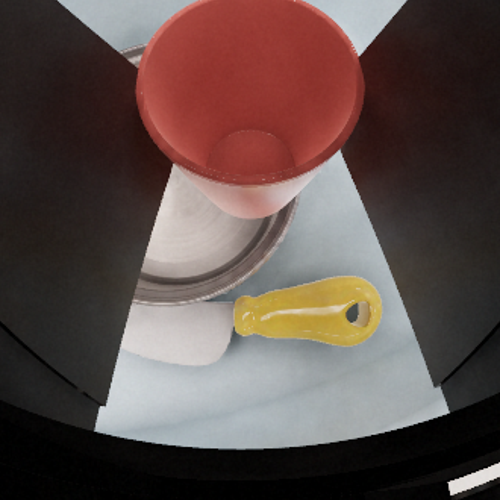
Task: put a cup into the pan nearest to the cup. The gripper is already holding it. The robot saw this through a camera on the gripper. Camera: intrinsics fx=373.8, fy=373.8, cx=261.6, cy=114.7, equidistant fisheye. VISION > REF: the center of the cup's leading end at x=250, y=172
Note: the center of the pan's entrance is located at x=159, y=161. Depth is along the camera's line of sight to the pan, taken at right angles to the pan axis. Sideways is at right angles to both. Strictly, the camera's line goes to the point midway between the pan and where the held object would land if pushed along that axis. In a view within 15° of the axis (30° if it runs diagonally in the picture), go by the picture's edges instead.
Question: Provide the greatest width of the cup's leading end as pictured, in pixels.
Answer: 96 px

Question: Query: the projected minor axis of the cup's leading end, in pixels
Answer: 91 px

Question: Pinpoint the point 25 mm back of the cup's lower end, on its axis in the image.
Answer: x=250, y=141

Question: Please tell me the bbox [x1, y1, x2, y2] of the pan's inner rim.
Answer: [39, 45, 296, 301]

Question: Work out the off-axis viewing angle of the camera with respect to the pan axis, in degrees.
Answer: 21 degrees

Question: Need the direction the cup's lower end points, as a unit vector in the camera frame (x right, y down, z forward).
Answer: [-0.02, 0.45, 0.89]

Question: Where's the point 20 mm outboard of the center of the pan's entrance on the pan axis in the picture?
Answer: x=145, y=141

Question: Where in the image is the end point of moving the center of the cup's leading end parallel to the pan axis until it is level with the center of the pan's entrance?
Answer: x=250, y=177

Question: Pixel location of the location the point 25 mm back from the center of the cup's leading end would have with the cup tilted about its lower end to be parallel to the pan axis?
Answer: x=252, y=147

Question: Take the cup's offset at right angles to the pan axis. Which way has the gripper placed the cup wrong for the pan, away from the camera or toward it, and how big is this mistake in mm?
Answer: Toward the camera, 16.4 mm.

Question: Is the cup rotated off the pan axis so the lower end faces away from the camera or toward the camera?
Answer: toward

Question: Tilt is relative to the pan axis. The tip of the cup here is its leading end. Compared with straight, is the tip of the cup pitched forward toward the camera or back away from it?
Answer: The tip is pitched forward toward the camera.

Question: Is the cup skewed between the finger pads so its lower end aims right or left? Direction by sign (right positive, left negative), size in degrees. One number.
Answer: -3

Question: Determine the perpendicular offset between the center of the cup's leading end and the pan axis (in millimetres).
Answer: 32.0 mm
